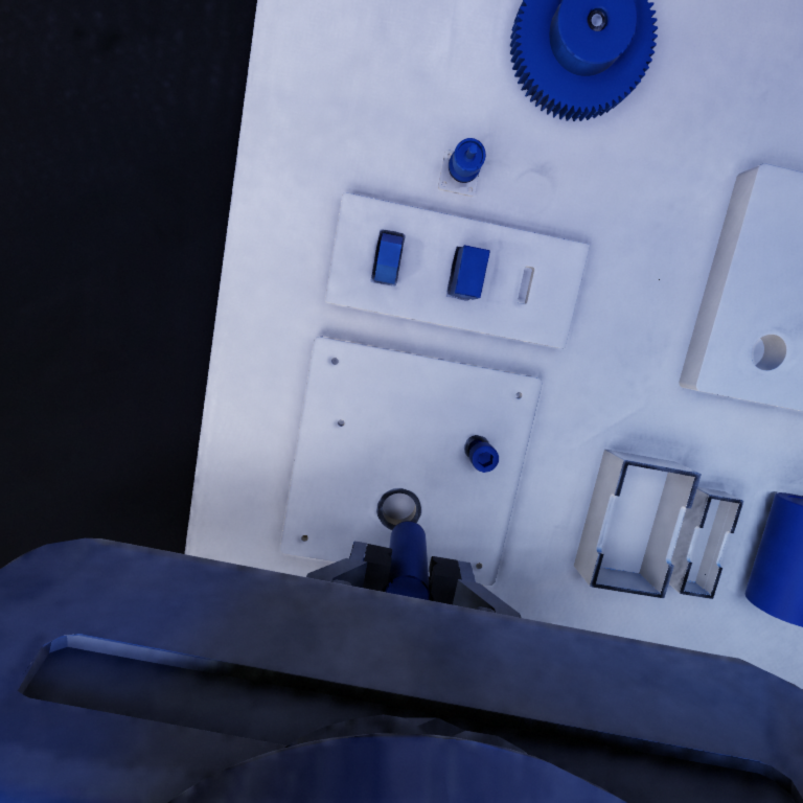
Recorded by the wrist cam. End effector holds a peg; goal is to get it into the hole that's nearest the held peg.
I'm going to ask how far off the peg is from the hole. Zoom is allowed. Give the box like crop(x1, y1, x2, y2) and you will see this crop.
crop(330, 480, 490, 640)
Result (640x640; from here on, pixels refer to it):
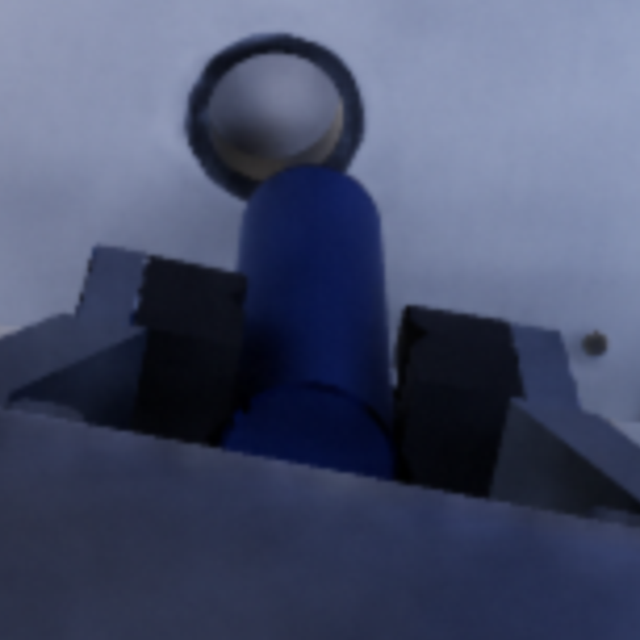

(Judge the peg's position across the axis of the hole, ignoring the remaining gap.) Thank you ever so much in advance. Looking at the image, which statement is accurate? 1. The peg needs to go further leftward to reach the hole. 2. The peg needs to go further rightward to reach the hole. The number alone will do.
1

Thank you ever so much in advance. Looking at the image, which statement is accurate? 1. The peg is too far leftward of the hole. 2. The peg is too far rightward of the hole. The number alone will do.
2

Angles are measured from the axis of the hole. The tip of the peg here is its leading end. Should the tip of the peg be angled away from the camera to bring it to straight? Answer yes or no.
no

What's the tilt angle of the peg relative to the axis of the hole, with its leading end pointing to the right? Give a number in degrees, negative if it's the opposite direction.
4

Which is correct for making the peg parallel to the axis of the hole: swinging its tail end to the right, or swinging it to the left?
Right

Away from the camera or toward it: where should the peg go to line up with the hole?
Toward it

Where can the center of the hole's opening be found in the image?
(275, 118)

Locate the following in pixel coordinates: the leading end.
(310, 229)

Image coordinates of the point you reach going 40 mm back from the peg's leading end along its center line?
(308, 414)

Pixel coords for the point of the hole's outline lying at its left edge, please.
(206, 127)

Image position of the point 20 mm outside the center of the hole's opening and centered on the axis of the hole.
(282, 185)

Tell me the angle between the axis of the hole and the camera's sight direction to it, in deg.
22°

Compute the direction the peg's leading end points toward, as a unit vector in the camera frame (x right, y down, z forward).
[0.02, -0.14, 0.99]

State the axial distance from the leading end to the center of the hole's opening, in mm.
27.3 mm

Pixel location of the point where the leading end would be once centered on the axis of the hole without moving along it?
(285, 213)

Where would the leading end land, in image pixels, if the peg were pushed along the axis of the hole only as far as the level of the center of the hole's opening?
(298, 133)

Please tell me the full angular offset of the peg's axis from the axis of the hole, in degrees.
4°
